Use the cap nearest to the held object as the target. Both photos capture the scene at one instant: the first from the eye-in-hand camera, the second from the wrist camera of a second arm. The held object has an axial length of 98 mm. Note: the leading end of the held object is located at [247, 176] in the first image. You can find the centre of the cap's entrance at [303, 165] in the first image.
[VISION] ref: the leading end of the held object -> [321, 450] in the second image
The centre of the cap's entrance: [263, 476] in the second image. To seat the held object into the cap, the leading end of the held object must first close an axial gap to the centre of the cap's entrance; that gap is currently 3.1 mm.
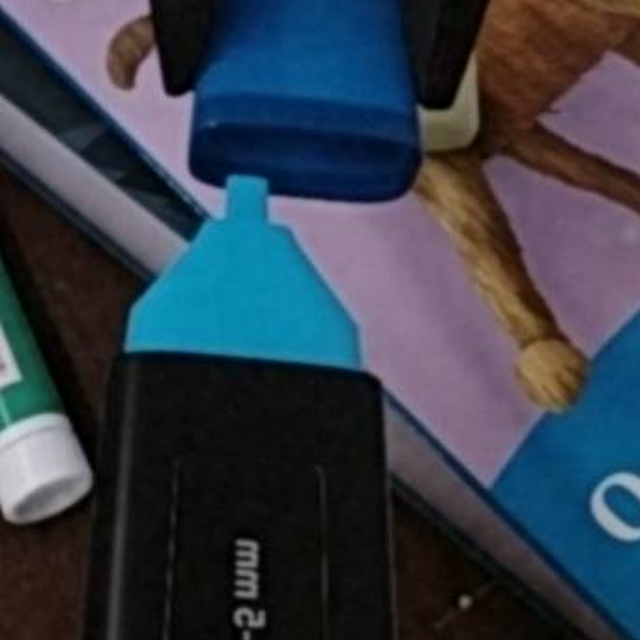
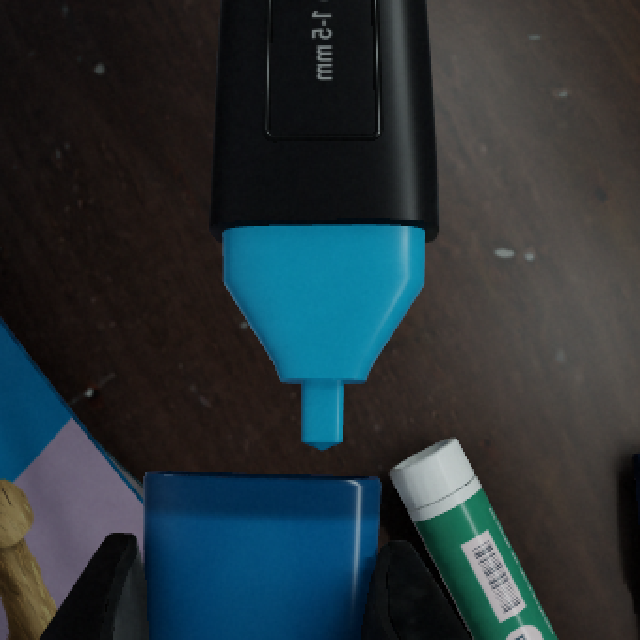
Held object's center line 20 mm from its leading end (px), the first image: [243, 337]
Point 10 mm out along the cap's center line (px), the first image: [305, 238]
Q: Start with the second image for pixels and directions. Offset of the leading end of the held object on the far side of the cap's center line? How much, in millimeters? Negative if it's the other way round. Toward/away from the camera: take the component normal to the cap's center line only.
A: -1.4
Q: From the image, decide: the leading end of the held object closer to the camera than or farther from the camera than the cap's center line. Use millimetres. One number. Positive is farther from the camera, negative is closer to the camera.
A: -1.4
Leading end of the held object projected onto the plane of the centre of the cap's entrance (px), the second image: [321, 477]
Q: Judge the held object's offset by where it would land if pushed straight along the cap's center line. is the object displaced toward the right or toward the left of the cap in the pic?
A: toward the right
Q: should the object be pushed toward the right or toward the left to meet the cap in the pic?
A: toward the left
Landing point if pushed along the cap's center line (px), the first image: [247, 154]
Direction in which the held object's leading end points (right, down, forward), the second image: [-0.03, 0.96, -0.28]
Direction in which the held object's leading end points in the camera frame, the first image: [0.04, -0.82, 0.58]
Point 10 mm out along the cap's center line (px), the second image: [265, 390]
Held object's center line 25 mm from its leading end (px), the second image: [324, 238]
